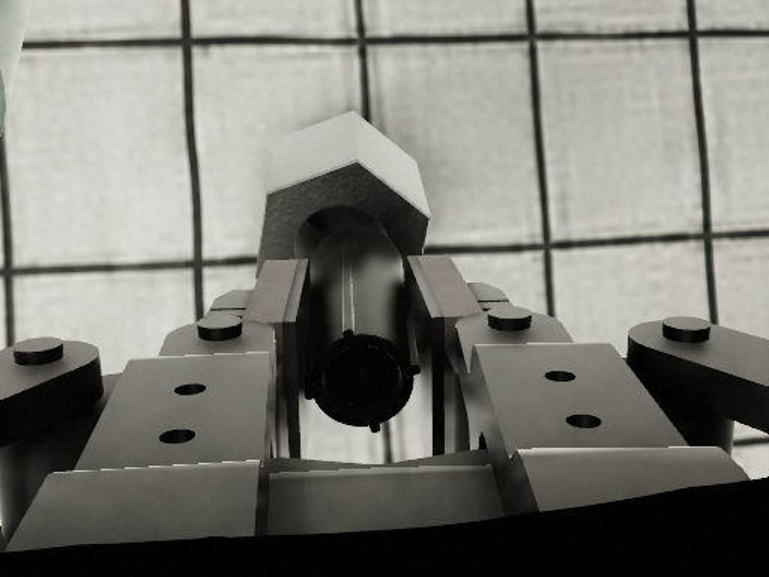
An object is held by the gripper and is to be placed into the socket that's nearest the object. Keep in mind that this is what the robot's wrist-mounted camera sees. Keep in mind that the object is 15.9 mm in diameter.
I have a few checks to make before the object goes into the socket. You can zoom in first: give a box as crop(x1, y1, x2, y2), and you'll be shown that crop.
crop(180, 120, 540, 480)
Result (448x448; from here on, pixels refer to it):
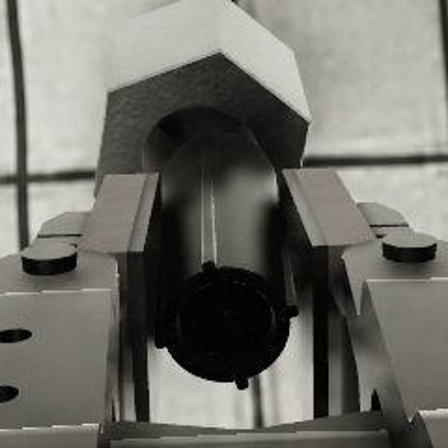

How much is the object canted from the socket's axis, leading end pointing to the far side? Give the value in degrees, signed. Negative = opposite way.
+5

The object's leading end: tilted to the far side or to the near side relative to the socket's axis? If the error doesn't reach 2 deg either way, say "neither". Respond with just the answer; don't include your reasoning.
Far side

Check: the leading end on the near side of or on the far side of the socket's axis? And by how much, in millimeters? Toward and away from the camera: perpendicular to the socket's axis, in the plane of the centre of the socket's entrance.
Far side, 2 mm

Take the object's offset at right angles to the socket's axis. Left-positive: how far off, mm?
-2 mm

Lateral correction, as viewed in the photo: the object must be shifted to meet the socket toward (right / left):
Left
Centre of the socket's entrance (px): (200, 160)
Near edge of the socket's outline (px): (197, 105)
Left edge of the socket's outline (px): (141, 163)
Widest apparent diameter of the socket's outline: 119 px
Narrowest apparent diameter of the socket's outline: 108 px
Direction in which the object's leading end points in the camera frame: [-0.05, -0.37, 0.93]
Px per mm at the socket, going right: 7.1
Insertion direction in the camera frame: [-0.06, -0.45, 0.89]
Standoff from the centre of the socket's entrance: 4 mm
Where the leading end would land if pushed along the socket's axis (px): (218, 175)
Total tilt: 5 deg
